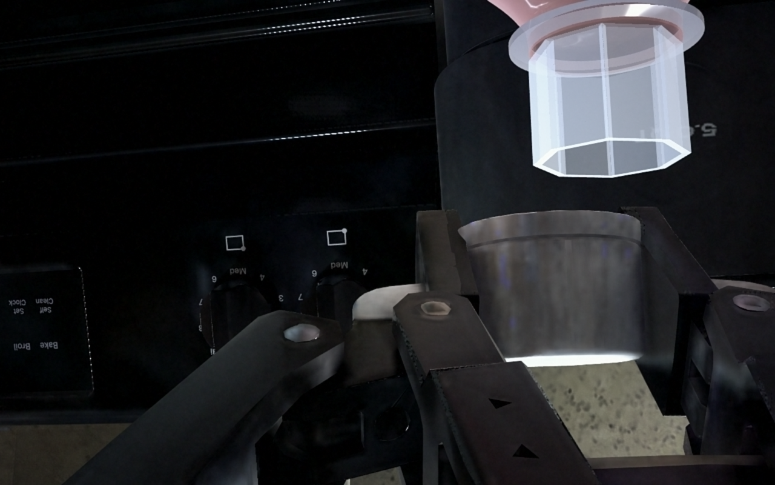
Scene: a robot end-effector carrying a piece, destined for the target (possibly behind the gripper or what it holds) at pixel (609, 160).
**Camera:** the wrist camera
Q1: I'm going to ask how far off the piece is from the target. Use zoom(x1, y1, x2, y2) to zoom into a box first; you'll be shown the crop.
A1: zoom(310, 20, 770, 480)
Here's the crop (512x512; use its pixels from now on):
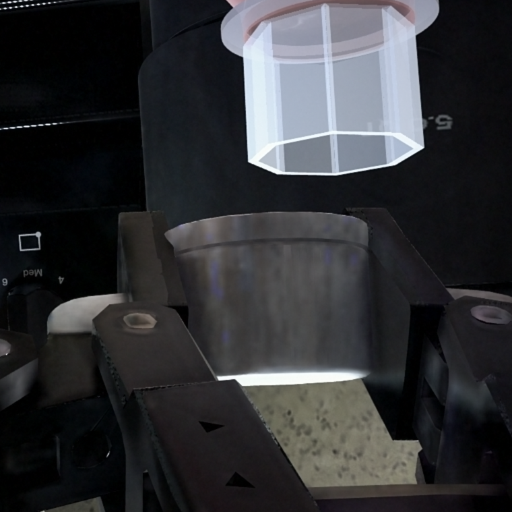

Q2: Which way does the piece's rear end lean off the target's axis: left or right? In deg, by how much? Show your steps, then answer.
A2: Leading end at (262, 231)
20 mm back along its center line: (270, 358)
If it were straight, that would be at (269, 358)
The difference has a component of 1.3 px right
At about 6.59 px/mm, that's 1.3 / 6.59 = 0.2 mm
Its rear end leans asin(0.2 / 20) = 1° that way, so its leading end points left
Answer: 1° right

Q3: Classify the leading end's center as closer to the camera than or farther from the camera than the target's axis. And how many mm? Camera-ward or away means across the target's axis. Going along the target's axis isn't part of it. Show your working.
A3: Leading end at (262, 231), target at (333, 156)
Gap along the axis ≈ 11.0 mm
Pushed straight on, it lands at (258, 163)
Its miss has a component of 1.6 px farther from the camera
Scale that way ≈ 1.68 px/mm
Offset = 1.6 / 1.68 = 1.0 mm
Answer: 1.0 mm farther

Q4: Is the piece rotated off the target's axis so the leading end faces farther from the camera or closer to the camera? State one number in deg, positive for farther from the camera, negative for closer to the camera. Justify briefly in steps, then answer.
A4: If it were straight, the piece would be seen about 78° from end-on
It's seen about 78° from end-on
Its rear end leans 78 - 78 = 0°
Answer: 0

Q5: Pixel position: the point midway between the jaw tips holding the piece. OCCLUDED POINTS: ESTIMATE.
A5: (247, 264)

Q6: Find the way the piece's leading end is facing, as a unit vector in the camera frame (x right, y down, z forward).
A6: [-0.03, -0.98, 0.20]
